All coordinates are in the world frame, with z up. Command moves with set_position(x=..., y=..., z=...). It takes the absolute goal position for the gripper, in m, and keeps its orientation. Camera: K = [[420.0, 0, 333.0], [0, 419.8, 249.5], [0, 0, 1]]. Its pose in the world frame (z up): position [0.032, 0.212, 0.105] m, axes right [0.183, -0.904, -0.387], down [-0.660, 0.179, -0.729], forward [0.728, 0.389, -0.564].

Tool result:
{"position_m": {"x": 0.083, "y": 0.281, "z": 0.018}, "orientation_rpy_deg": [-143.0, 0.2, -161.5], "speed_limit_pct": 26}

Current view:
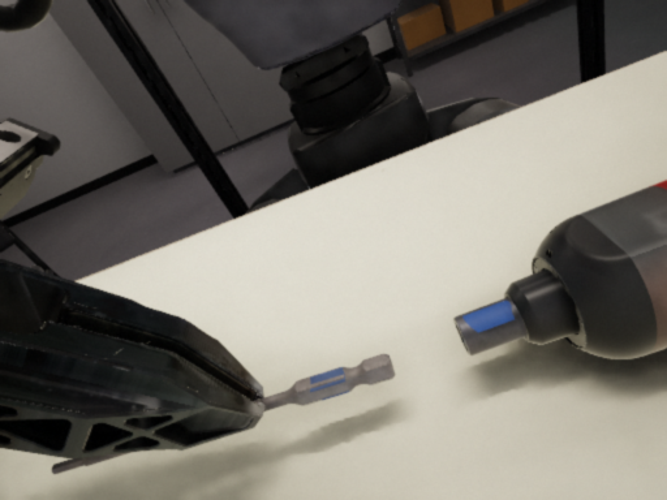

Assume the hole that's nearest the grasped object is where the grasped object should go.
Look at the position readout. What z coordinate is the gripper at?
0.018 m

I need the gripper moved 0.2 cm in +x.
set_position(x=0.085, y=0.281, z=0.018)
